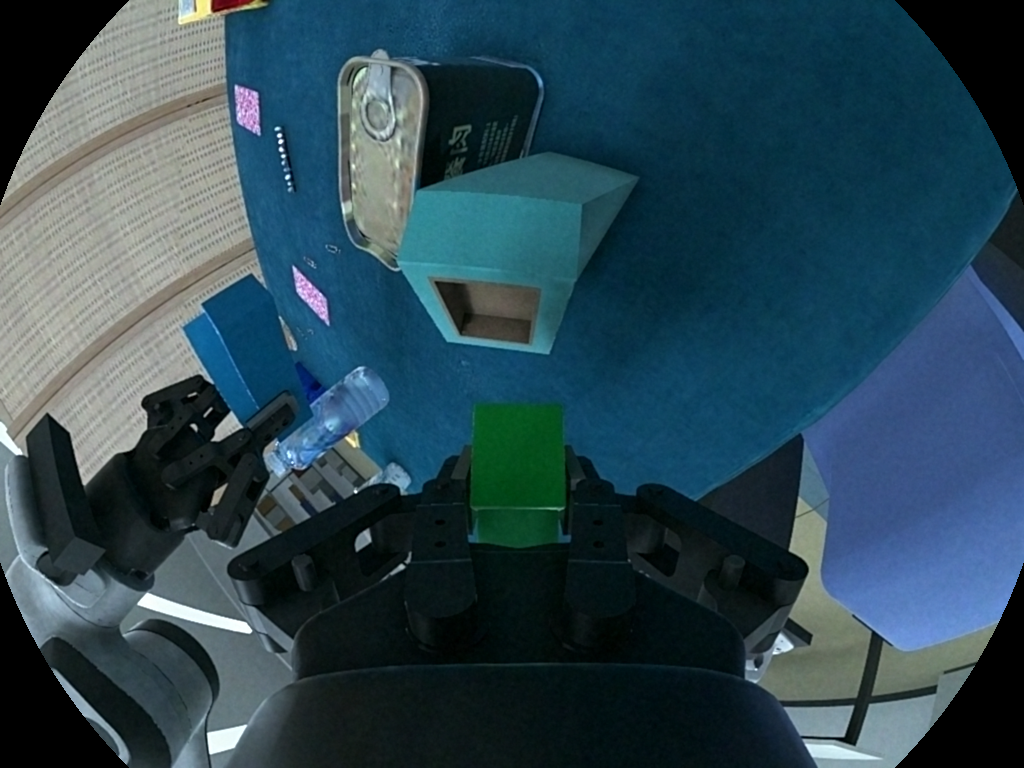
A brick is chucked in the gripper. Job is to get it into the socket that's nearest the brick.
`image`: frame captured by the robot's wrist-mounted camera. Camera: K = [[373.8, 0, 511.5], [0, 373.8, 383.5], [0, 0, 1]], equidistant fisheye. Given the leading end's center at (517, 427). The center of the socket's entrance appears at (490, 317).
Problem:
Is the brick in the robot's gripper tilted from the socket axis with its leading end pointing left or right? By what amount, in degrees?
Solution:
left, 6 degrees
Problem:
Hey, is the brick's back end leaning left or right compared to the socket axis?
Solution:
right
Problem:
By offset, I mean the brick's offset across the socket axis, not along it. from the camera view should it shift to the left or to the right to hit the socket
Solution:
to the left
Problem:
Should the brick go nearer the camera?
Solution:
Yes
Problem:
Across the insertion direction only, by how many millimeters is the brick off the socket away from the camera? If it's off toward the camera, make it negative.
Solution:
+10 mm
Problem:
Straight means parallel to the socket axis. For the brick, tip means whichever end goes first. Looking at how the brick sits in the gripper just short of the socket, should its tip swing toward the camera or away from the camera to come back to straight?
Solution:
Its tip should swing 14° toward the camera.
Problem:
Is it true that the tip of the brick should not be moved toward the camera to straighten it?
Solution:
No
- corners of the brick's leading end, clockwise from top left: (473, 403), (562, 403), (548, 444), (486, 444)
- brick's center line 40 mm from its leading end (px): (517, 523)
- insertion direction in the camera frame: [0.13, -0.98, 0.16]
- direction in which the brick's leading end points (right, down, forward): [0.01, -0.92, 0.38]
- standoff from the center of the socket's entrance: 43 mm
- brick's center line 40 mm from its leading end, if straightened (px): (505, 520)
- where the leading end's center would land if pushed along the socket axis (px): (530, 330)
